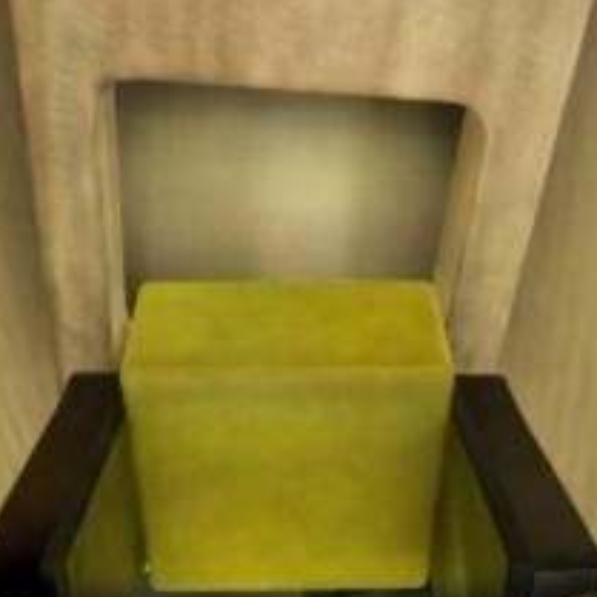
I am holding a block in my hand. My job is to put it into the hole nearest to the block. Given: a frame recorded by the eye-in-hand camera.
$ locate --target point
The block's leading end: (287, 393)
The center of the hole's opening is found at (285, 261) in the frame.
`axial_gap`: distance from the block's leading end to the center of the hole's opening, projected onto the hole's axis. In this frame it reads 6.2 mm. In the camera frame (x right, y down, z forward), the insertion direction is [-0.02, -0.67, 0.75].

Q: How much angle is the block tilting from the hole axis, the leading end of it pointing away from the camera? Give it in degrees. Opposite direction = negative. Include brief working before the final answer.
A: Leading end at (287, 393)
10 mm back along its center line: (288, 448)
If it were straight, that would be at (287, 451)
The difference has a component of 3.2 px toward the camera
At about 6.75 px/mm, that's 3.2 / 6.75 = 0.5 mm
Its tail end leans asin(0.5 / 10) = 3° that way, so its leading end points away from the camera
=> 3

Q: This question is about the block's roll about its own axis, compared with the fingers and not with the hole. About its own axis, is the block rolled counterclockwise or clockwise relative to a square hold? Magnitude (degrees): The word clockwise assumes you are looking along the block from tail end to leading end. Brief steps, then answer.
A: Across its leading end, its midline runs from (153, 394) to (421, 392)
Square in the fingers, that would run from (153, 392) to (420, 393)
So it's rolled about 1° counterclockwise
=> 1 degree counterclockwise

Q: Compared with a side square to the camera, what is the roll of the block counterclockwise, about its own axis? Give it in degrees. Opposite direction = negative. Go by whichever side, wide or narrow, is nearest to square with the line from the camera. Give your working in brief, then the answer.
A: Across its leading end, its midline runs from (153, 394) to (421, 392)
Square to the camera, that would run from (153, 394) to (421, 391)
So it's rolled about 0°
=> 0

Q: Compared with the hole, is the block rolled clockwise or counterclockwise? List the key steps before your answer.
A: Across its leading end, its midline runs from (153, 394) to (421, 392)
Matched to the hole, that would run from (152, 385) to (419, 400)
So it's rolled about 4° counterclockwise
=> Counterclockwise

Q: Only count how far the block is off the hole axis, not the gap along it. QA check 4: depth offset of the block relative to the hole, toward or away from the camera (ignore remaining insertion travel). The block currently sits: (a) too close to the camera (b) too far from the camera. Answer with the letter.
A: b

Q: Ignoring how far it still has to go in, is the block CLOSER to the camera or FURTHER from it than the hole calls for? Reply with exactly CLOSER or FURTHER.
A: FURTHER

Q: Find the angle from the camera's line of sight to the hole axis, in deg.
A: 31

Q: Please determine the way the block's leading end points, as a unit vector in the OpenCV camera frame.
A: [-0.02, -0.63, 0.78]

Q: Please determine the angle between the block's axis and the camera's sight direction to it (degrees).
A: 37

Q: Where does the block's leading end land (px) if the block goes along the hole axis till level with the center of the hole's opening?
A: (287, 360)

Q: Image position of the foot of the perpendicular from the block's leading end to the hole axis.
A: (285, 292)
